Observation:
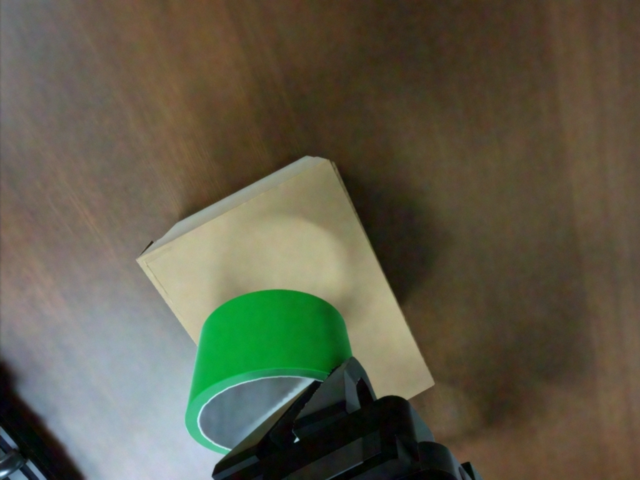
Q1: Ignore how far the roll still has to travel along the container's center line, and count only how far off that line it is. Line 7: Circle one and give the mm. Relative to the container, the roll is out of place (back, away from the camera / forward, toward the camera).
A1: Forward, toward the camera, 10.5 mm
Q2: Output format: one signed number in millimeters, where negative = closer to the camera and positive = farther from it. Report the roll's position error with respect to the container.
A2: -10.5
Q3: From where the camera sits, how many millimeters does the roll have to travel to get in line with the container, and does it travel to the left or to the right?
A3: 19.7 mm, to the right
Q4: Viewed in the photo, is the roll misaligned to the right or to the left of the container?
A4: Left
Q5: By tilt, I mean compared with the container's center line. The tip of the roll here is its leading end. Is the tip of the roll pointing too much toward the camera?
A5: Yes
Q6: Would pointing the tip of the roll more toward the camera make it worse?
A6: Yes
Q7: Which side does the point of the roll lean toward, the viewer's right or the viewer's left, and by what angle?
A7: The viewer's right, 3.6°
